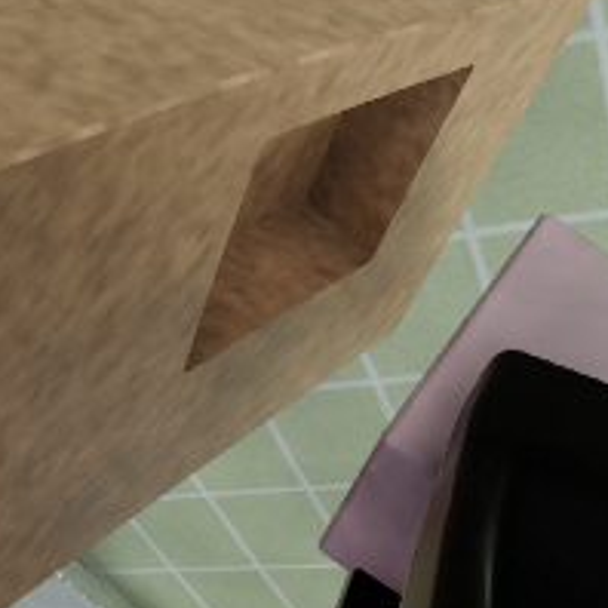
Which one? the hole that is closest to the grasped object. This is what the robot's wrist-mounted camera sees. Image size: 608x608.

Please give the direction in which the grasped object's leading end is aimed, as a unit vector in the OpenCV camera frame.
[-0.82, -0.57, 0.00]

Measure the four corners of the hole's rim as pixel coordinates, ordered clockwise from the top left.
(264, 140), (476, 63), (370, 261), (181, 375)

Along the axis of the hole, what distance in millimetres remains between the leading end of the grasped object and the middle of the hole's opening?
24.5 mm

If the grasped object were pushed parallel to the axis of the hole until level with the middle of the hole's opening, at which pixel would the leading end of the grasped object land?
(275, 248)

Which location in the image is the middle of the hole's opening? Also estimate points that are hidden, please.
(329, 214)

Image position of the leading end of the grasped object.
(424, 385)

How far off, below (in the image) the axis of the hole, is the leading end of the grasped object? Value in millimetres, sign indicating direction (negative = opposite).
+7.5

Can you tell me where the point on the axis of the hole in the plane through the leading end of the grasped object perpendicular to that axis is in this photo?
(473, 342)

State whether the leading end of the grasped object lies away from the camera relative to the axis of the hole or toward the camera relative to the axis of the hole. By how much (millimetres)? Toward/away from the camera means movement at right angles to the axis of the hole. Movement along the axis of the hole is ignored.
5.7 mm toward

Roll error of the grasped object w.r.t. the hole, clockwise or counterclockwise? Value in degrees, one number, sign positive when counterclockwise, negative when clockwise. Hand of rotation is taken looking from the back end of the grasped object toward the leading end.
+13

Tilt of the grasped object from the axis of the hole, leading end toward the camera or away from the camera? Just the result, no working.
Toward

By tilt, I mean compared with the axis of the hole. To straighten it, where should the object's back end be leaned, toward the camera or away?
It should be leaned toward the camera.

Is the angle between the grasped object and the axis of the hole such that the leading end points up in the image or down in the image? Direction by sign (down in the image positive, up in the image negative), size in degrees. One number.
+8

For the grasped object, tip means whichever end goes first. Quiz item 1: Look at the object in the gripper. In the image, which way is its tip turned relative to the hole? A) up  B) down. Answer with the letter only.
B

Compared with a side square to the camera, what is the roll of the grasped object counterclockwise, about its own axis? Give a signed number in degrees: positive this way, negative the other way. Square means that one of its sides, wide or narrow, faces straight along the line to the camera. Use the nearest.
-32
